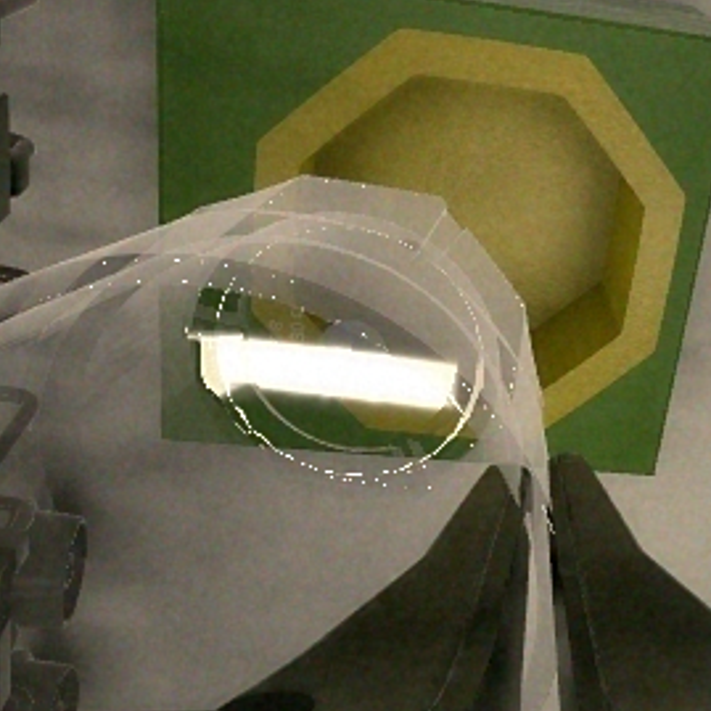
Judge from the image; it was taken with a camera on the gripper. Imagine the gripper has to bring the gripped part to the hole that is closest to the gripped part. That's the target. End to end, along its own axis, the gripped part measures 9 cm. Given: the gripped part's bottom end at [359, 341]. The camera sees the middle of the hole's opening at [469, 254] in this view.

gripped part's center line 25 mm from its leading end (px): [330, 390]
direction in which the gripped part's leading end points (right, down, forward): [-0.01, -0.38, 0.93]
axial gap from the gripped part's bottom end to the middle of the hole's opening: 16.6 mm
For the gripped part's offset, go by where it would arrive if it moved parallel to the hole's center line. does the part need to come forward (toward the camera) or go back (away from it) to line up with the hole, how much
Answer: forward, 13.5 mm
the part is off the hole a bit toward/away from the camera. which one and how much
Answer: away, 13.5 mm
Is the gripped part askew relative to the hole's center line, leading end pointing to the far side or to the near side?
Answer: far side
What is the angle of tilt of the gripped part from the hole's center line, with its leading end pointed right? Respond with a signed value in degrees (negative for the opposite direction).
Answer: 7
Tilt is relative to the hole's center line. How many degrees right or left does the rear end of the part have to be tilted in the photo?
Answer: 7° right.
